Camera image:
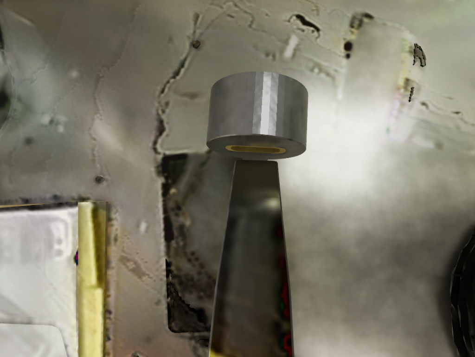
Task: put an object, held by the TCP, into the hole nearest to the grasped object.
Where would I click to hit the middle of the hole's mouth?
(255, 149)
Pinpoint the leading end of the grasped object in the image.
(256, 162)
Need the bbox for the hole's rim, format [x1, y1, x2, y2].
[230, 146, 280, 152]
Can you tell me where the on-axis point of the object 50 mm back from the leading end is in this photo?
(254, 241)
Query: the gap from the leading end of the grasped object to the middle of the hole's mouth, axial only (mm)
7.9 mm
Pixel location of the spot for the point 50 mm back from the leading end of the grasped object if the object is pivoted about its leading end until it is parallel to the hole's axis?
(251, 241)
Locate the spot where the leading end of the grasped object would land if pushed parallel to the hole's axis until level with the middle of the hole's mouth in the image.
(256, 151)
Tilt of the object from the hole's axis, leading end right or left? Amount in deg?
Left, 1.8 degrees
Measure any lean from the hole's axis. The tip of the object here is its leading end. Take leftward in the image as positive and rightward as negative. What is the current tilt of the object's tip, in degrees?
1.8°
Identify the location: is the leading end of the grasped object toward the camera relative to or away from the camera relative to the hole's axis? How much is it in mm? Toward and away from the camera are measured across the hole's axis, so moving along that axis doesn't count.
Can't tell exactly from this view: probably between 5.0 mm toward and 7.0 mm away. I'd look again from closer, or from another side.
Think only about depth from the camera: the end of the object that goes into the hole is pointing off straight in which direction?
Away from the camera
